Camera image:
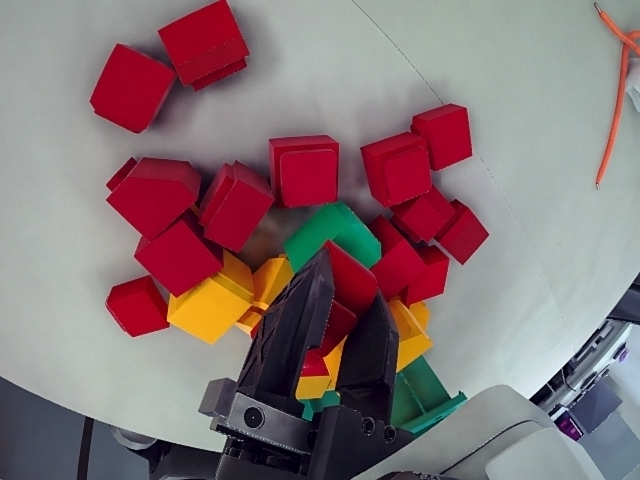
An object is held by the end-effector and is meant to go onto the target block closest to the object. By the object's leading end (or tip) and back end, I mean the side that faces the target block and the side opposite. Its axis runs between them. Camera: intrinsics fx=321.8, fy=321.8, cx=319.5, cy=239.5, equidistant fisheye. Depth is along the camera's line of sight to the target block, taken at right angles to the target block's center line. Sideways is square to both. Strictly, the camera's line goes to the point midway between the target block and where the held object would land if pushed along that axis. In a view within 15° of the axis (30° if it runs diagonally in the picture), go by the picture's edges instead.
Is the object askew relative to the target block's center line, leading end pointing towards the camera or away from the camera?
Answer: Away
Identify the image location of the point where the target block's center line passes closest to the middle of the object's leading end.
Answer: (347, 277)
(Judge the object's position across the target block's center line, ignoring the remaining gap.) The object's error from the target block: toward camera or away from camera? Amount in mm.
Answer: Away from camera, 5.4 mm.
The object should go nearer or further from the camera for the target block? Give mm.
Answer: Nearer, 5.4 mm.
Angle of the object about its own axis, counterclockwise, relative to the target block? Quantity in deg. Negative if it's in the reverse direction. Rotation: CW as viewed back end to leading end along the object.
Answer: 6
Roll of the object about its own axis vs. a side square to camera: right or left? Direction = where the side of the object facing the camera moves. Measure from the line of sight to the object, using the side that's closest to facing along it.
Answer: Left
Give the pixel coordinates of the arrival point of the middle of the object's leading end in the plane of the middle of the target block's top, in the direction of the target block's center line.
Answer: (305, 289)
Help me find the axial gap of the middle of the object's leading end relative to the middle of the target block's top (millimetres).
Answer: 11.3
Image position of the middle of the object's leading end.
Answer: (311, 303)
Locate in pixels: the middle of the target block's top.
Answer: (340, 264)
